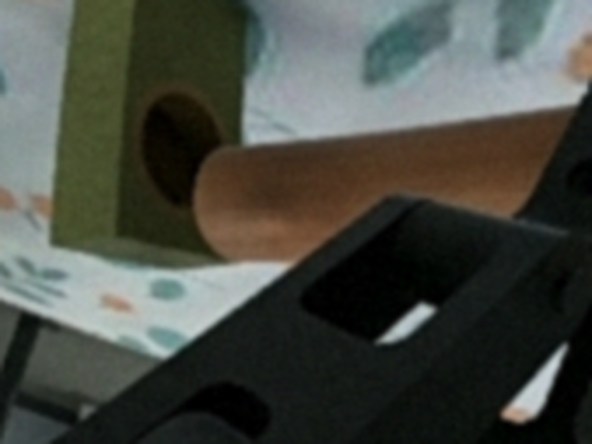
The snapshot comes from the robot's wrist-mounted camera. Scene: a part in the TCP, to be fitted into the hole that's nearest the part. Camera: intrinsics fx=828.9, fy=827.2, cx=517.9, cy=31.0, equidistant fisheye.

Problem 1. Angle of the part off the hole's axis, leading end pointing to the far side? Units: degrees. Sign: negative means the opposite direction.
5

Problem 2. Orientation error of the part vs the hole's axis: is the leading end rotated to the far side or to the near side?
Far side

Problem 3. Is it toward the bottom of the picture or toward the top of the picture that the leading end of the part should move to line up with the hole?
Up

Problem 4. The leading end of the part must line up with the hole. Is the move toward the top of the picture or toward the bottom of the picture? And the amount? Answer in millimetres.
14.5 mm up

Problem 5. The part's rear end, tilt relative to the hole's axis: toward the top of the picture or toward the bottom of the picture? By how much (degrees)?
4° down

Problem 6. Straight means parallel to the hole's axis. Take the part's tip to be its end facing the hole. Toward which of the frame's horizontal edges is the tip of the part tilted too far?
Toward the top edge

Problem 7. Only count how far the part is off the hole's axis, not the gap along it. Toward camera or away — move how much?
7.7 mm away from the camera.

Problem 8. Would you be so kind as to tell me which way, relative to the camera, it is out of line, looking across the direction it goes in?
Toward the camera
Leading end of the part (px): (231, 203)
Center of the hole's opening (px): (184, 150)
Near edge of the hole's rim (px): (142, 157)
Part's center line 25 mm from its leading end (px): (312, 198)
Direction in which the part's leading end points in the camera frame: [-0.89, 0.17, 0.43]
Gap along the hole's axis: 18.5 mm
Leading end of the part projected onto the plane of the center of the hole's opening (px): (176, 213)
